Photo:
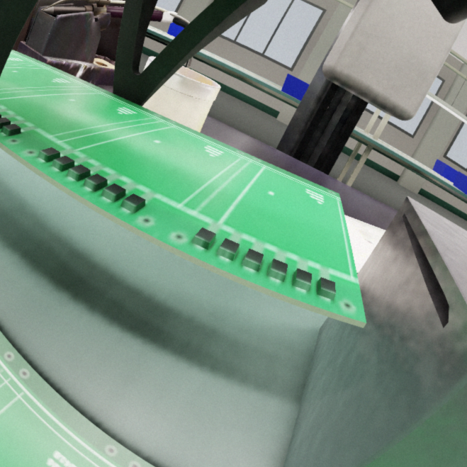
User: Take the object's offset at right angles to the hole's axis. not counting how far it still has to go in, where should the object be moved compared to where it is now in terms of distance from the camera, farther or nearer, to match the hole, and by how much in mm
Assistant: farther, 4 mm
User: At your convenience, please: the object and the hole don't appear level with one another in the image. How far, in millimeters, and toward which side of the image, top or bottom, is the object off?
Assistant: Toward the bottom, 6 mm
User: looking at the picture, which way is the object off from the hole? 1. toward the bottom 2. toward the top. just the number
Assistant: 1
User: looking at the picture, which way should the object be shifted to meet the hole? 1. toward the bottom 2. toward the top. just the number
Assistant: 2
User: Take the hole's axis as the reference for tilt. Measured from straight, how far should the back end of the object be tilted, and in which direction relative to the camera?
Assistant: 7.9°, away from the camera
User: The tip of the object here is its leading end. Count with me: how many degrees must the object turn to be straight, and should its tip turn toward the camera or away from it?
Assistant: 7.9 degrees, toward the camera.
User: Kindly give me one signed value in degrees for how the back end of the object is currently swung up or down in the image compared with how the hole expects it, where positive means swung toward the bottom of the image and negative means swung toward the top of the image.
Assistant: +6.3°
